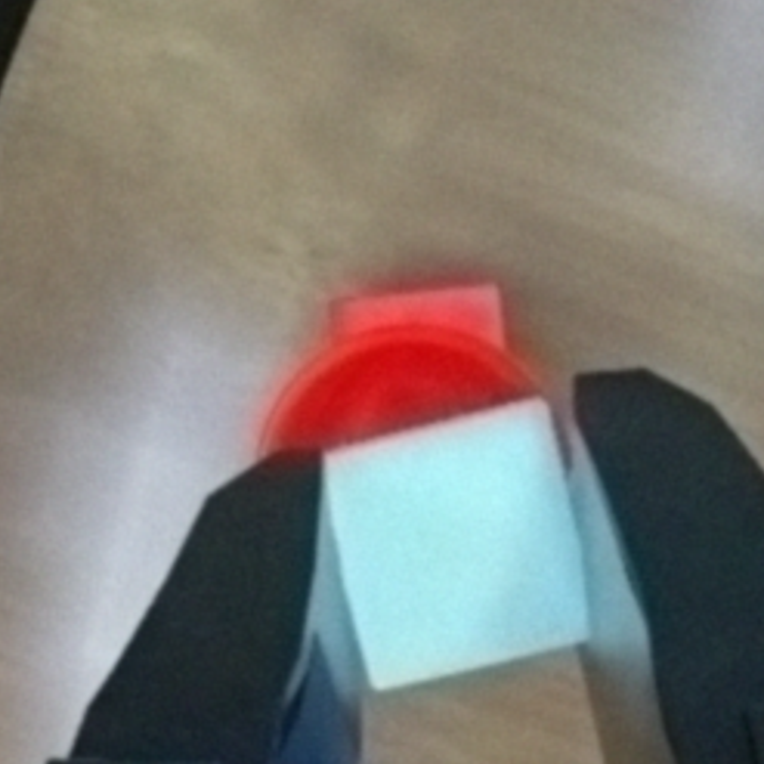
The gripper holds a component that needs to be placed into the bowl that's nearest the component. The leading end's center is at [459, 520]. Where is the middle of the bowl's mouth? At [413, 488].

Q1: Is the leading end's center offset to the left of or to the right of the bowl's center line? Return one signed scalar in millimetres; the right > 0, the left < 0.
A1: 7
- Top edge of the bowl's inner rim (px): [414, 340]
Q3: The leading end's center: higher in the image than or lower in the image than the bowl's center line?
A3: Higher
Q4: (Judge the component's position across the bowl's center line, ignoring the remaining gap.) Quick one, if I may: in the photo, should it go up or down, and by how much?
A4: Down, 1 mm
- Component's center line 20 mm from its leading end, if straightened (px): [457, 569]
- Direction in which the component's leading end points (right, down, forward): [0.08, -0.08, 0.99]
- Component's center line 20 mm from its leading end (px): [458, 545]
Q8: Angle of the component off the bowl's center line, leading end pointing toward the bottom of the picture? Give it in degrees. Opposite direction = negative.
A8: 7
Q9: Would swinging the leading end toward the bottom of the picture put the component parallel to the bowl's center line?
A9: No
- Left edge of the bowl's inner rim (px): [269, 485]
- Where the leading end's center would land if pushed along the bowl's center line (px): [460, 483]
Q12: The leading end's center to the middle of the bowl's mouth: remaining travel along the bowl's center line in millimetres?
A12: Can't tell exactly from nearly end-on: probably 16 to 30 mm. A look from the side would settle it.
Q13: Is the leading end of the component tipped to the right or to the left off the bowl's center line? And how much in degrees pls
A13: 0 degrees
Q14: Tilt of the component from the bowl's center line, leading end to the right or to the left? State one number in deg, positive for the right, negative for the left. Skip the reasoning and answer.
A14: 0
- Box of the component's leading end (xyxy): [341, 399, 575, 636]
